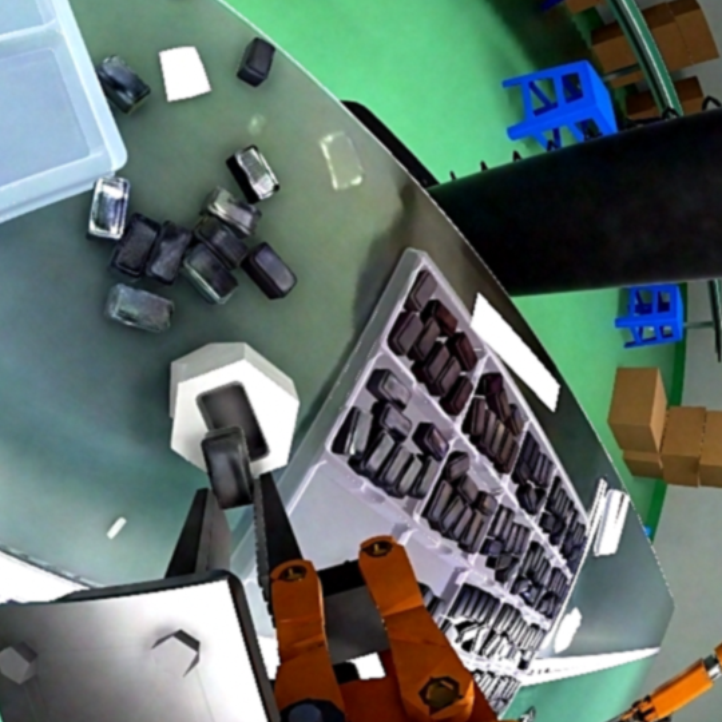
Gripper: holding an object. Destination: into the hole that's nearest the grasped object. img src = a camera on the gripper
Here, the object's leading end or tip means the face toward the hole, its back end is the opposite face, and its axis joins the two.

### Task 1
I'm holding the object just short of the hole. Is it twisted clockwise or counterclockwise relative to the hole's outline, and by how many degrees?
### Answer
Clockwise, 8 degrees.
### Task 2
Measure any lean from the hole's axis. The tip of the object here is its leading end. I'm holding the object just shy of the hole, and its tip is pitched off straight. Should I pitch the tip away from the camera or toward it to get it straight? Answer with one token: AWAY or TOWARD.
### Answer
TOWARD
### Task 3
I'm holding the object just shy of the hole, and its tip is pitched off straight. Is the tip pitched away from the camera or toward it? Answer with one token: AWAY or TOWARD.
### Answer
AWAY
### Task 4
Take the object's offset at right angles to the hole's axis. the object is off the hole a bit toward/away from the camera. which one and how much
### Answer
away, 13.4 mm
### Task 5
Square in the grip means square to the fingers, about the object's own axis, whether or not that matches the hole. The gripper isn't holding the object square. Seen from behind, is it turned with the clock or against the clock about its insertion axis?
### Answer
It's turned with the clock.
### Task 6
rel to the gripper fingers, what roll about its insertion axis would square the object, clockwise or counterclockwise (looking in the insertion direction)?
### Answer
counterclockwise
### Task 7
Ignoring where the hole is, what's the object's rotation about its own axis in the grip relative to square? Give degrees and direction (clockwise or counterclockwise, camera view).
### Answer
2° clockwise
